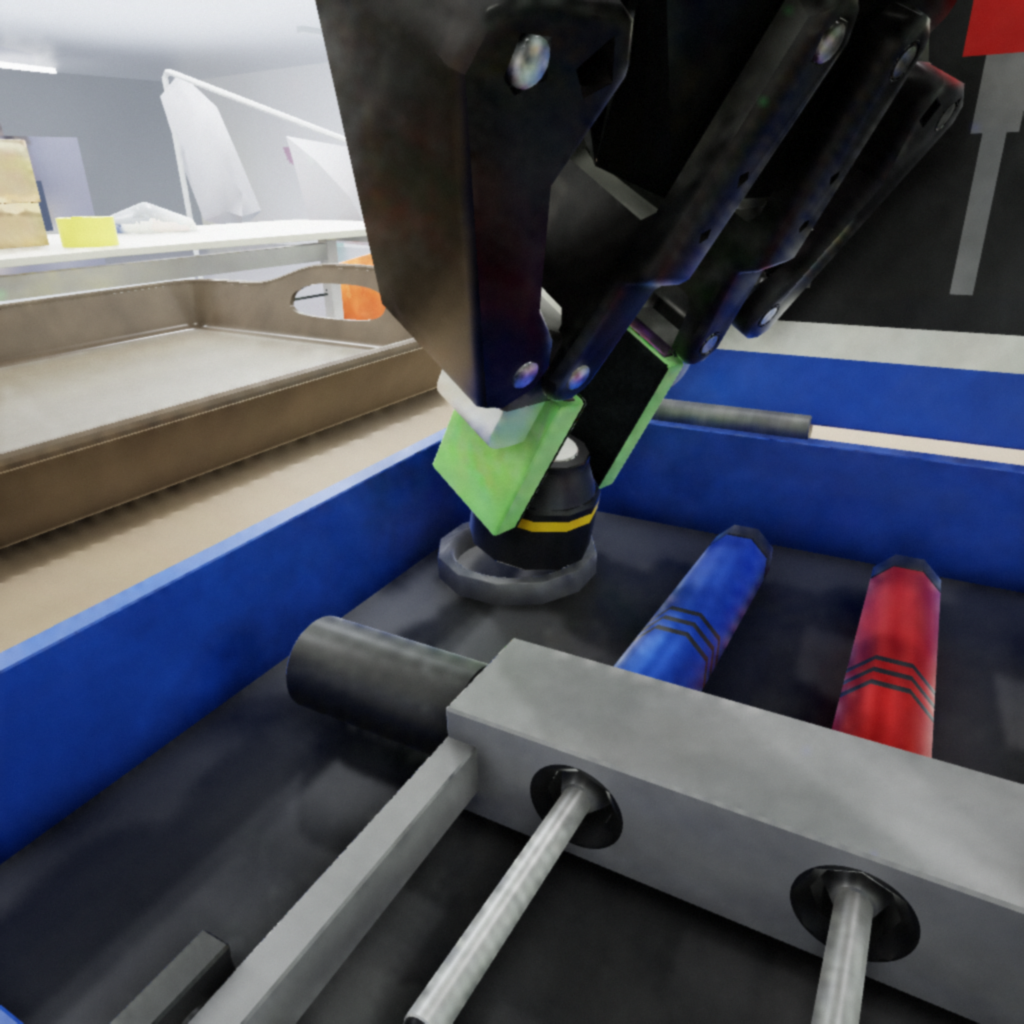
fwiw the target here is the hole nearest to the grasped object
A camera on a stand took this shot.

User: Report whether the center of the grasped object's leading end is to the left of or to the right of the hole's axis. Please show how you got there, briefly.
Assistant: Lower end at (528, 537), hole at (516, 545)
Gap along the axis ≈ 3.7 mm
Pushed straight in, it lands at (529, 550)
Its miss has a component of 12.3 px to the right
Scale that way ≈ 4.12 px/mm
Offset = 12.3 / 4.12 = 3.0 mm
So: Right
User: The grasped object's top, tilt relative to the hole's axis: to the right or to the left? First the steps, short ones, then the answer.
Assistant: Lower end at (528, 537)
10 mm back along its center line: (535, 501)
If it were straight, that would be at (528, 498)
The difference has a component of 6.6 px to the right
At about 4.3 px/mm, that's 6.6 / 4.3 = 1.5 mm
Its top leans asin(1.5 / 10) = 9° that way, so its lower end points to the left
So: Right
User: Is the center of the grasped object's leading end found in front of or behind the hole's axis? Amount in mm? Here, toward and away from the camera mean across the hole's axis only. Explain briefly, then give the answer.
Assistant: Lower end at (528, 537), hole at (516, 545)
Gap along the axis ≈ 3.7 mm
Pushed straight in, it lands at (529, 550)
Its miss has a component of 5.7 px toward the viewer
Scale that way ≈ 1.86 px/mm
Offset = 5.7 / 1.86 = 3.1 mm
So: 3.1 mm in front
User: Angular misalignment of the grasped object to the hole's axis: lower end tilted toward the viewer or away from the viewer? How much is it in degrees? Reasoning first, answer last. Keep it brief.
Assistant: Lower end at (528, 537)
10 mm back along its center line: (535, 501)
If it were straight, that would be at (528, 498)
The difference has a component of 2.3 px toward the viewer
At about 1.69 px/mm, that's 2.3 / 1.69 = 1.4 mm
Its top leans asin(1.4 / 10) = 8° that way, so its lower end points away from the viewer
So: 8° away
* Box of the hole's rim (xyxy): [452, 518, 581, 576]
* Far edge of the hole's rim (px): (516, 518)
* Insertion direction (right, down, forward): [0.02, 0.91, 0.41]
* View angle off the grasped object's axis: 57°
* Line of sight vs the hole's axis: 63°
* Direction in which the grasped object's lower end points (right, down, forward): [-0.13, 0.84, 0.53]
